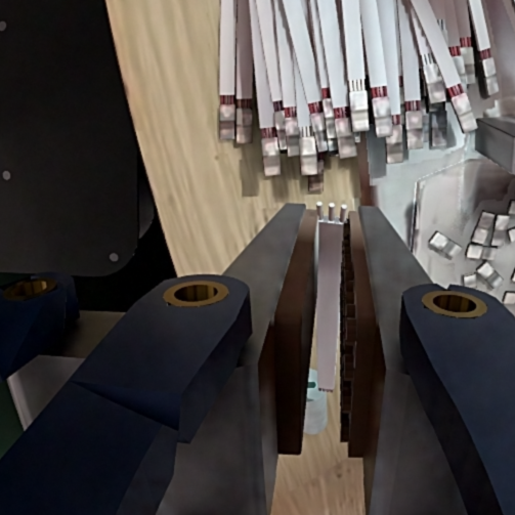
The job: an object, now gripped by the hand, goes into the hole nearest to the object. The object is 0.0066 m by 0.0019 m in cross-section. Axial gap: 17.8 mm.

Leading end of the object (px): (325, 390)
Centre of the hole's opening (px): (307, 385)
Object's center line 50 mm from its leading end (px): (327, 338)
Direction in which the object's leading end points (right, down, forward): [-0.04, 0.45, 0.89]
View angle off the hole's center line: 21.6°
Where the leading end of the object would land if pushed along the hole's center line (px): (326, 405)

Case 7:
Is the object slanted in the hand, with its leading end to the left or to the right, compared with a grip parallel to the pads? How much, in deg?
Right, 0.1°

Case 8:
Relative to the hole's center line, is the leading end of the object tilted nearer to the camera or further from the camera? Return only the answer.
Further

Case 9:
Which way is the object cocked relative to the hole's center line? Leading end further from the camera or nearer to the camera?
Further

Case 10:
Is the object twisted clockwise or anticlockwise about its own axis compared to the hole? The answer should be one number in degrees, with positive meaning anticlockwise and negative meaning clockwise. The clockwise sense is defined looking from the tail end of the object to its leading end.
-9.8

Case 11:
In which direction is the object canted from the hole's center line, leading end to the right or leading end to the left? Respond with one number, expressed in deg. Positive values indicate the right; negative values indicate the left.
-1.2

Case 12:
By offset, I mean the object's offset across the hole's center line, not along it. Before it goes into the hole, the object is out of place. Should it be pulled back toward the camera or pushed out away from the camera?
Pushed out

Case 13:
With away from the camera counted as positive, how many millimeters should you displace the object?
10.1 mm
